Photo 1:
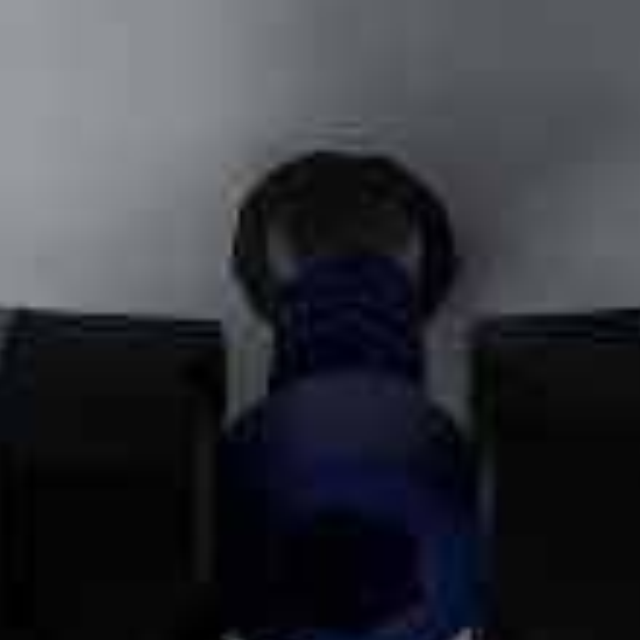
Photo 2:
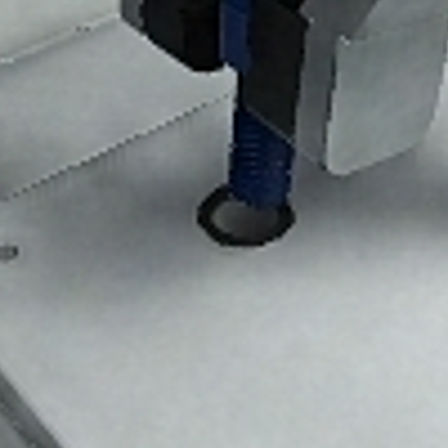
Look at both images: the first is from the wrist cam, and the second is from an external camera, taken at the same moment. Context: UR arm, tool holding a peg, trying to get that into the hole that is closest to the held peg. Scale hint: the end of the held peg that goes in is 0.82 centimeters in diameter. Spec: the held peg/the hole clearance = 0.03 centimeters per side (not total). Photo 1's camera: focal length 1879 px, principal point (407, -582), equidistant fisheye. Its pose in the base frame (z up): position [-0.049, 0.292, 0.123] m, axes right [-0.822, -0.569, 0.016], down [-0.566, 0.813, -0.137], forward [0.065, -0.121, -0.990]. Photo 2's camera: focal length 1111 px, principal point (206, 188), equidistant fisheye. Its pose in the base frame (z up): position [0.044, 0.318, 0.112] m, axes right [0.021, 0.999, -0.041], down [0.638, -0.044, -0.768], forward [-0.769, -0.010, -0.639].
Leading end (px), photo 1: (348, 304)
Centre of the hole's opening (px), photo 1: (343, 254)
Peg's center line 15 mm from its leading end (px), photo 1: (347, 430)
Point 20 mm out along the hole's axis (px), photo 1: (336, 374)
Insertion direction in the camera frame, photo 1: [-0.02, 0.14, 0.99]
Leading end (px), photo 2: (258, 192)
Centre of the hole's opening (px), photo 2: (245, 214)
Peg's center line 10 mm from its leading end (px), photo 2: (264, 128)
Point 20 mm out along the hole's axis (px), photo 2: (242, 89)
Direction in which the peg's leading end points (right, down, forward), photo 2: [-0.05, 0.81, 0.58]
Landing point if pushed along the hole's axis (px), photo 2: (258, 205)
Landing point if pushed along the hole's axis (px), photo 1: (349, 292)
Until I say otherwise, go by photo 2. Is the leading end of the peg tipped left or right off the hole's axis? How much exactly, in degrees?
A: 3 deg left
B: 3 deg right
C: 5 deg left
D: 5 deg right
C
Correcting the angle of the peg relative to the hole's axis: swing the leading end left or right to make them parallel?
Right
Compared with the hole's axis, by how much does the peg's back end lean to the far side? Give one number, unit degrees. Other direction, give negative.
5
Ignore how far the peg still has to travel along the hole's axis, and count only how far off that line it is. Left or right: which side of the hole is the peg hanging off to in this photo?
right
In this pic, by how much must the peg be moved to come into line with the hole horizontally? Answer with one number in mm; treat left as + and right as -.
+1.7 mm
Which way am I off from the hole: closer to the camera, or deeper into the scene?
Deeper into the scene.
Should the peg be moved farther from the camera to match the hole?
No
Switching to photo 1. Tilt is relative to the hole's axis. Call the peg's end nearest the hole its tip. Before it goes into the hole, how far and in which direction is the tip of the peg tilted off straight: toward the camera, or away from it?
7° toward the camera
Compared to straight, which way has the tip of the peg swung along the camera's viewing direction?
Toward the camera
